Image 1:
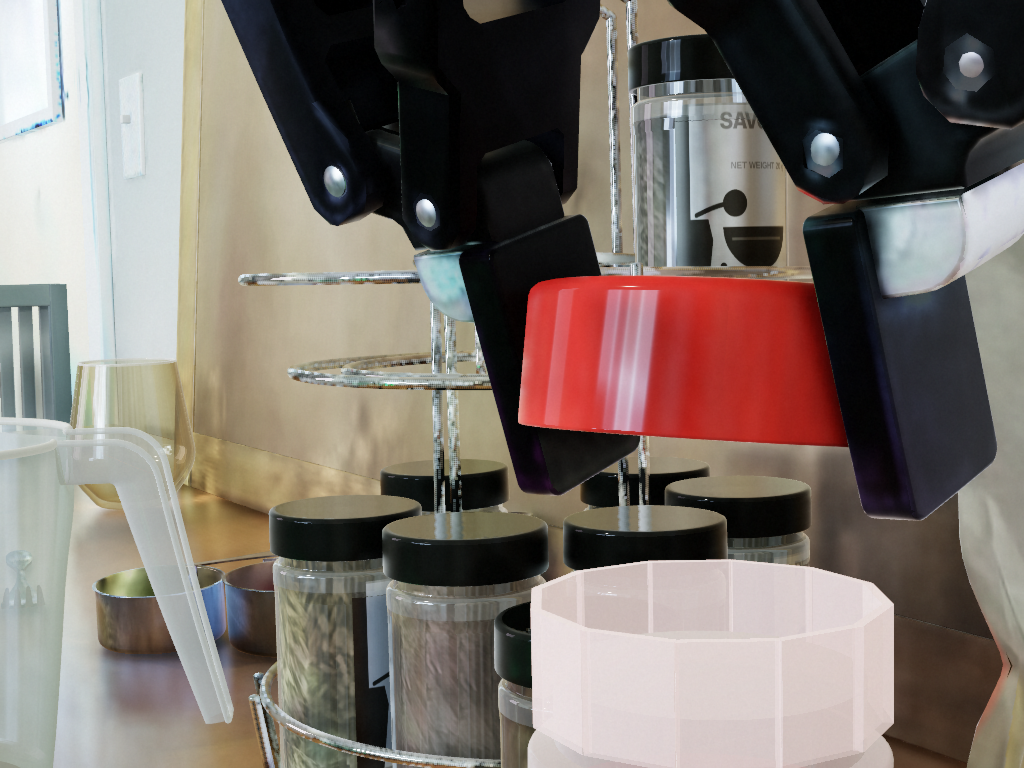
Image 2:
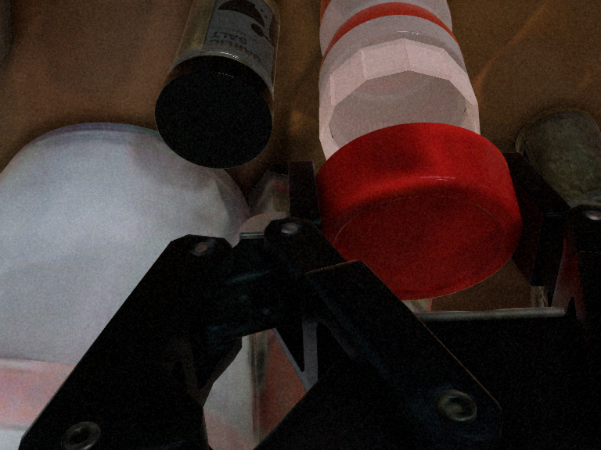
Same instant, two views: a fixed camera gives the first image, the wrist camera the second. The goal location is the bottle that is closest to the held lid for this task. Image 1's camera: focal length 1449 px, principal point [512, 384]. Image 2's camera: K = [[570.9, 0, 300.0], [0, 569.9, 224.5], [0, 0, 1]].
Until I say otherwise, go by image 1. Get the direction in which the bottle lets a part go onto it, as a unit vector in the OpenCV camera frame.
[0.02, 1.00, 0.08]
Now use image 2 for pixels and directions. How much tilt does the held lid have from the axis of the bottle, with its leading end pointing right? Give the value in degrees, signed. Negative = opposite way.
1
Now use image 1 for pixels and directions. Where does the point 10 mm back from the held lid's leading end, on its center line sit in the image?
[724, 361]
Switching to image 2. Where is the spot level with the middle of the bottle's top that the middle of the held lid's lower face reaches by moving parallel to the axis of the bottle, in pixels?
[400, 148]
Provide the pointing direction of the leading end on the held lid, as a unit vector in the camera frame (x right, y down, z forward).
[0.01, -0.79, 0.62]
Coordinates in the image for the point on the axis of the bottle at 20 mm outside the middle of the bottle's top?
[407, 181]
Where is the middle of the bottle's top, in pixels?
[399, 138]
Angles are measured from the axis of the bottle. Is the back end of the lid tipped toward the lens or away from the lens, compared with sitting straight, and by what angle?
Away from the lens, 7°
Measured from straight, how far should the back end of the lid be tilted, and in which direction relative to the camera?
7°, toward the camera
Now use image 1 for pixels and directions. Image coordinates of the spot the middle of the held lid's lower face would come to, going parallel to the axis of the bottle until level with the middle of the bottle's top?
[721, 590]
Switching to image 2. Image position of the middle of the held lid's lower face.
[408, 194]
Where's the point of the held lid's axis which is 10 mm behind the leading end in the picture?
[412, 222]
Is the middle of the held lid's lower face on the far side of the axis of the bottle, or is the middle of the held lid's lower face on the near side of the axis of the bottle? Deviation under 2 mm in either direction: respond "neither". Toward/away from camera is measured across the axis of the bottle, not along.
Far side
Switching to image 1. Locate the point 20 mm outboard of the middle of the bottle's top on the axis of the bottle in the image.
[705, 447]
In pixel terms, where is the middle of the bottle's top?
[706, 596]
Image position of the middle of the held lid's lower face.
[719, 435]
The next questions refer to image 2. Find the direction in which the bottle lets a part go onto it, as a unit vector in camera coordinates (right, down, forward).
[0.02, -0.71, 0.70]
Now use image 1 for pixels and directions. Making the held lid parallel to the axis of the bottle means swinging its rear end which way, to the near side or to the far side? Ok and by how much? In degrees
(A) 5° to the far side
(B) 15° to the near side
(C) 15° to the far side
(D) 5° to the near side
D
